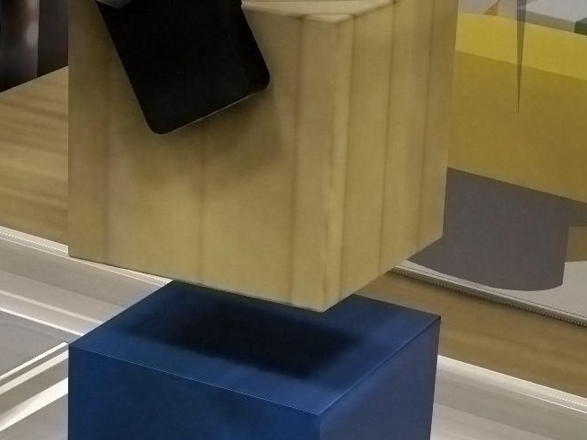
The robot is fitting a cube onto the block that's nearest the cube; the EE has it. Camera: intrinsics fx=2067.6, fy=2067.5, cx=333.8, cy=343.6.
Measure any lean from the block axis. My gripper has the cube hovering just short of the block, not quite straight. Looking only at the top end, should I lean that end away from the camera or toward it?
Toward the camera.
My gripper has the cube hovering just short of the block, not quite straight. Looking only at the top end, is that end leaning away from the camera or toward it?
Away from the camera.
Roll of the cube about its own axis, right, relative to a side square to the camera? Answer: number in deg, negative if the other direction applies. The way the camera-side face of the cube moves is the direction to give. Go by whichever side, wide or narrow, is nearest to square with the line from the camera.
-28
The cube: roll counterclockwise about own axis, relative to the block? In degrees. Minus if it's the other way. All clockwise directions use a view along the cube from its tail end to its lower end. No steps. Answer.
0
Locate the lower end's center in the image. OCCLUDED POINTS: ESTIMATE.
(260, 247)
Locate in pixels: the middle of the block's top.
(260, 329)
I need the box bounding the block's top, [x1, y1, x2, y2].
[65, 255, 443, 415]
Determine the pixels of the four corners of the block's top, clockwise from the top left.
(65, 344), (208, 255), (443, 314), (320, 415)
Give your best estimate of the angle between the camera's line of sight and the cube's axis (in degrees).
72°
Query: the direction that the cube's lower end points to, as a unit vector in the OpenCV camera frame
[-0.05, 0.93, 0.36]
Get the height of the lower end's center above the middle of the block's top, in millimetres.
16 mm
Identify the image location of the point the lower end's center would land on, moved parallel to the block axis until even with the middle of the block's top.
(256, 326)
